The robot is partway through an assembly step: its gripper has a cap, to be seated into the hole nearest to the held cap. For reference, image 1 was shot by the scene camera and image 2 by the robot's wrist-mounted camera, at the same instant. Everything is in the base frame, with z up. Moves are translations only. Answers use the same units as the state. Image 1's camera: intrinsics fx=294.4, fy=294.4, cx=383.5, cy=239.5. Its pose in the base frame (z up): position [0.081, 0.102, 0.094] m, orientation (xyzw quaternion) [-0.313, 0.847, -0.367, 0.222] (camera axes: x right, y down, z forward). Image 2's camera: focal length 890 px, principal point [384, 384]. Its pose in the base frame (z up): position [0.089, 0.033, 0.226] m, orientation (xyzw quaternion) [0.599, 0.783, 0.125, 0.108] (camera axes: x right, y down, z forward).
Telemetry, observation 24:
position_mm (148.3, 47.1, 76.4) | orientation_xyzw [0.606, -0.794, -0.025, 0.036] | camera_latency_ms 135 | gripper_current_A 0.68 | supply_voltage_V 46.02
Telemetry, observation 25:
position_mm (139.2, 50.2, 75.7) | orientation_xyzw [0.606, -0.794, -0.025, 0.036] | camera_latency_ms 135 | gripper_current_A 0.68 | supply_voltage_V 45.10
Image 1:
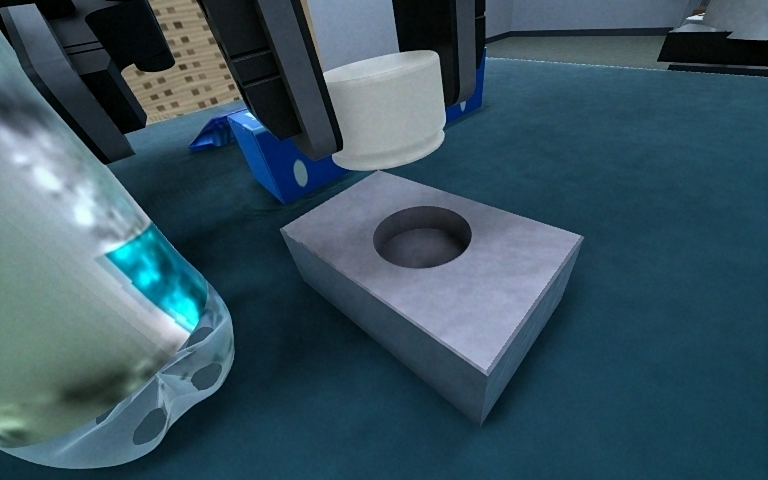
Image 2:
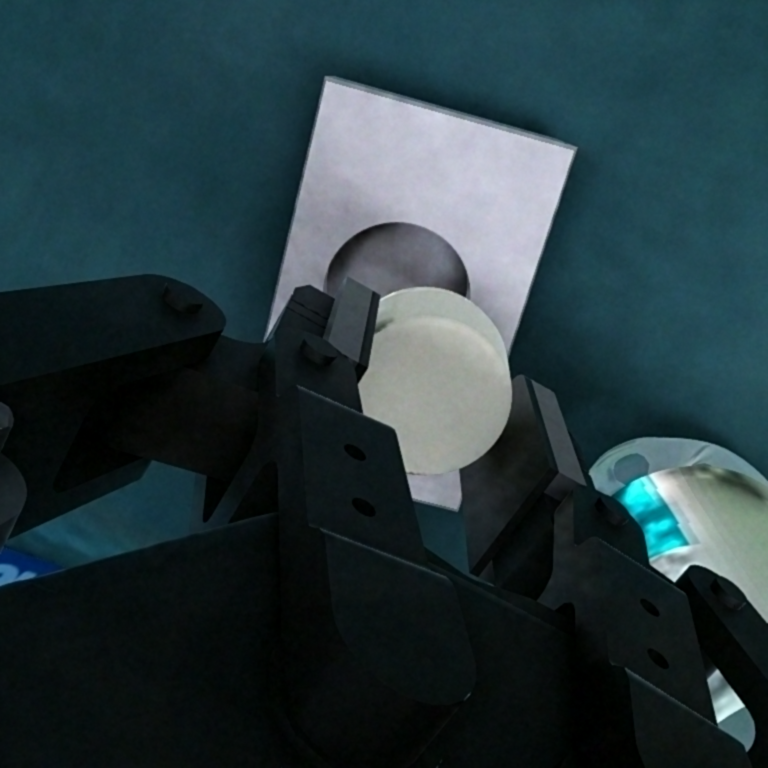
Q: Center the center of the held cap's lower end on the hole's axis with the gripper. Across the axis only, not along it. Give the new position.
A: (135.8, 43.7, 75.7)

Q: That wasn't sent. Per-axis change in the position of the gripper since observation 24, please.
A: (-9.1, 3.1, -0.7)
